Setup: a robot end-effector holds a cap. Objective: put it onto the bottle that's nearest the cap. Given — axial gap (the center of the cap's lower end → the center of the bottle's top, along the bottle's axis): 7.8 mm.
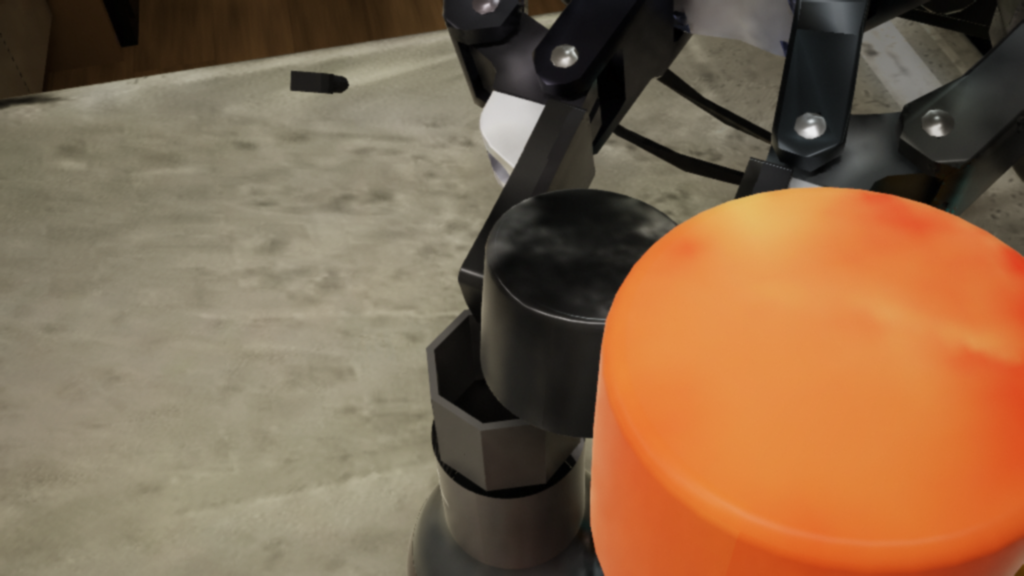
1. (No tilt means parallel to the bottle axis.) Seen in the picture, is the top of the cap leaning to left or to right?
right
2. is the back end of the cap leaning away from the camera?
yes
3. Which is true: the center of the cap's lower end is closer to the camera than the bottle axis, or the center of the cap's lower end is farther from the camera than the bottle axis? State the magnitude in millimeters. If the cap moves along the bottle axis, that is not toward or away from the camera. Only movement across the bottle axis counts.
6 mm closer
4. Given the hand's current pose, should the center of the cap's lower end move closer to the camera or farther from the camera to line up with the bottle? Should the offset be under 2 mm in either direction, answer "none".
Farther
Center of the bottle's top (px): (502, 363)
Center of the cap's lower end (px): (579, 361)
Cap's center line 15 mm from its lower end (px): (588, 294)
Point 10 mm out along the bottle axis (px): (500, 328)
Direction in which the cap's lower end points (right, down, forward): [-0.05, 0.74, 0.67]
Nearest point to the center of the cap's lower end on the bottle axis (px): (501, 336)
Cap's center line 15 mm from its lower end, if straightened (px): (581, 304)
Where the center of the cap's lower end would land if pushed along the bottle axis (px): (578, 388)
